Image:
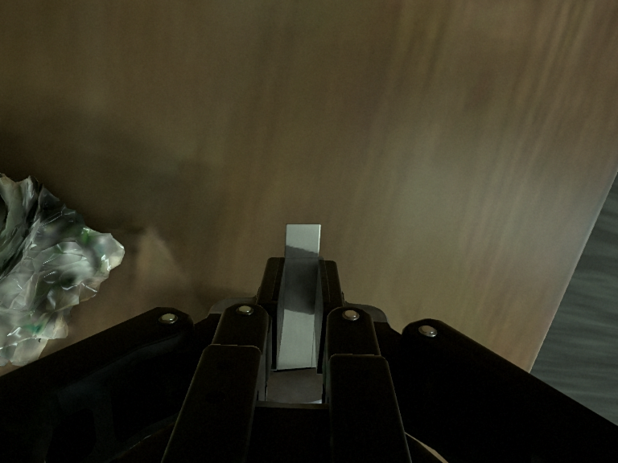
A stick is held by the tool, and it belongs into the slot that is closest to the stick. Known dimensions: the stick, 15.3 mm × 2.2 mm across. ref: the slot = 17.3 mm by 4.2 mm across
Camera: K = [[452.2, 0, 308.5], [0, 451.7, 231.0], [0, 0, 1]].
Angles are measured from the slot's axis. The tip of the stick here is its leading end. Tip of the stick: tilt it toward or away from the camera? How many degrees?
Away, 3.1°

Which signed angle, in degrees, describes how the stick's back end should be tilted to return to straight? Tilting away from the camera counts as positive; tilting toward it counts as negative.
-3.1°

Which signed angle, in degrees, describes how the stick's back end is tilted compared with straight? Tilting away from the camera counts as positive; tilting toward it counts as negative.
+3.1°

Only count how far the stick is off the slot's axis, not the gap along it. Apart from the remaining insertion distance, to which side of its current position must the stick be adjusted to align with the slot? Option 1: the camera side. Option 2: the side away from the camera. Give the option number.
2

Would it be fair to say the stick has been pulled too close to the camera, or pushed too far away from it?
pulled

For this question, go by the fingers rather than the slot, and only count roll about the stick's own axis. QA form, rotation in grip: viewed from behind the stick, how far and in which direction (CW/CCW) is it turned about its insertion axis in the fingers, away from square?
13.0° CCW

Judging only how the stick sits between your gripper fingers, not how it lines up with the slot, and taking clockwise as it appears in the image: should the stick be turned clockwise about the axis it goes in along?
Yes

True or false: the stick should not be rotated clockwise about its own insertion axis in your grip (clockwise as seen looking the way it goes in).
False
